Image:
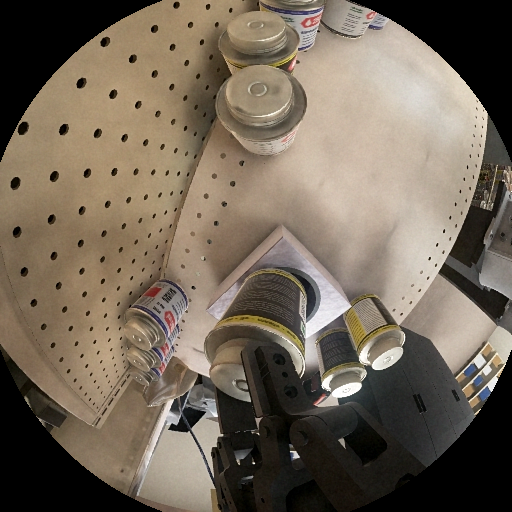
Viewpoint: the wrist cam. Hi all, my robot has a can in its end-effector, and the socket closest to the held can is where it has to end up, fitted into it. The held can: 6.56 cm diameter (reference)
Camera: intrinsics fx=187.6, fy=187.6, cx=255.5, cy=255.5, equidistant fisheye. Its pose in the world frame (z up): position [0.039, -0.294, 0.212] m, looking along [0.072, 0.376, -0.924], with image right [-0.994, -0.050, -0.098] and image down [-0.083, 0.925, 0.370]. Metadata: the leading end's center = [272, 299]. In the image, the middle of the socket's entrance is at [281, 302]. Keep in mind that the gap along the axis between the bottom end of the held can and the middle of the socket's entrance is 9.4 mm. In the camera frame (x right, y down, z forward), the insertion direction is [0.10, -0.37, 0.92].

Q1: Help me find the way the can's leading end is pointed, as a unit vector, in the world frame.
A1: [-0.14, 0.05, -0.99]

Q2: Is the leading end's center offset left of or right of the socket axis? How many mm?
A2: left, 9.1 mm

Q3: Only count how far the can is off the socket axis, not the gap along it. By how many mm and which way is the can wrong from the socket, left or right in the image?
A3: 9.1 mm left

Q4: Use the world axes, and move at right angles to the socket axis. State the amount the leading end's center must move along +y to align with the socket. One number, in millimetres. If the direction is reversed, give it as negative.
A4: 9.7

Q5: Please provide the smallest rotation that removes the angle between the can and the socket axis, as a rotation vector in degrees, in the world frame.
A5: [-3, -8, 0]

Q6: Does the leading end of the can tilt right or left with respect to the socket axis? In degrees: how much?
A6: right, 8°

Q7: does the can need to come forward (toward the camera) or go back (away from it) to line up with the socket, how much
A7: back, 10.7 mm

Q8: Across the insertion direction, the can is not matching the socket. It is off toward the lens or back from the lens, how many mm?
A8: Toward the lens, 10.7 mm.

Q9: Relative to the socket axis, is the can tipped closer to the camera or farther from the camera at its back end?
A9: closer
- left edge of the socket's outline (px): [247, 302]
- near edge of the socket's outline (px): [281, 271]
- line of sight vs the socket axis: 36°
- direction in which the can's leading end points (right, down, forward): [0.23, -0.31, 0.92]
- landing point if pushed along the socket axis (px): [272, 294]
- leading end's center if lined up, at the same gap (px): [281, 308]
